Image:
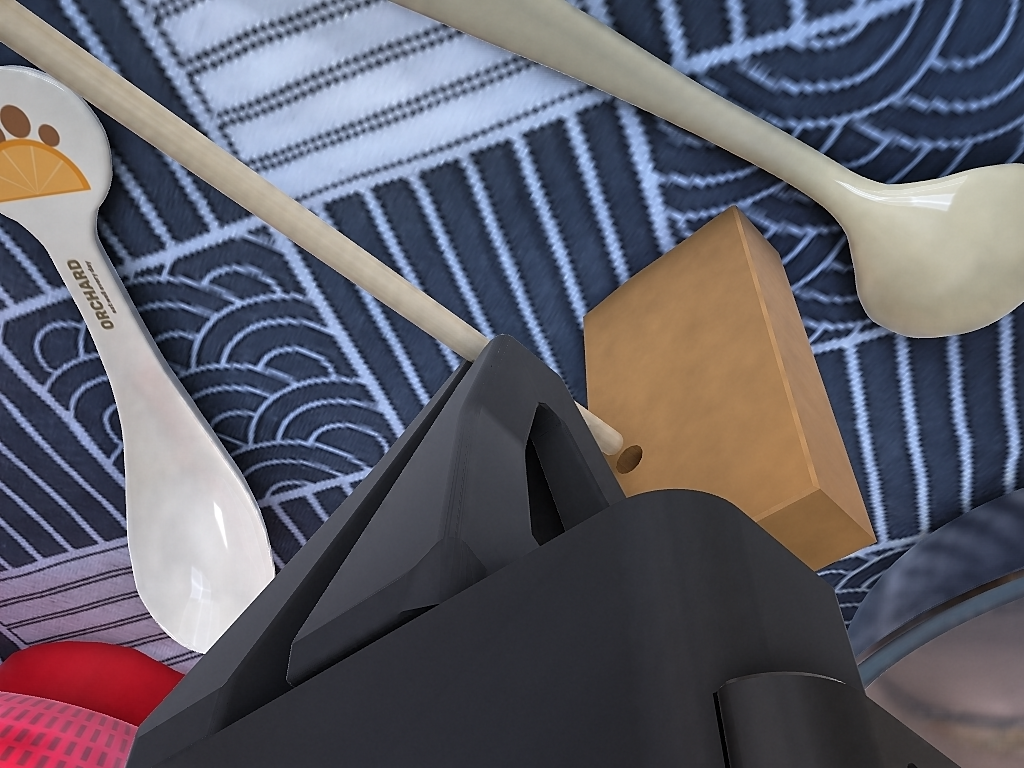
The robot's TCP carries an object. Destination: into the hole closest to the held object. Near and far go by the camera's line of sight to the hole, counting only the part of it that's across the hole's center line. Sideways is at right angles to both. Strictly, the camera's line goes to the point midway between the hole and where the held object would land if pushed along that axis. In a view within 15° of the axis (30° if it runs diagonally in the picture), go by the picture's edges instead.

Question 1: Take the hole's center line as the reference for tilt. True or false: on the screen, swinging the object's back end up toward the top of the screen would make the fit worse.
False
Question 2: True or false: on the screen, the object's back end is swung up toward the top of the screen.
False
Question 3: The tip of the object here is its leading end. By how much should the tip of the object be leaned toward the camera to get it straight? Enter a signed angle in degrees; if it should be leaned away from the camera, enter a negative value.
5°
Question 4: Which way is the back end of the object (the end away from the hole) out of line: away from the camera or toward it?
Toward it
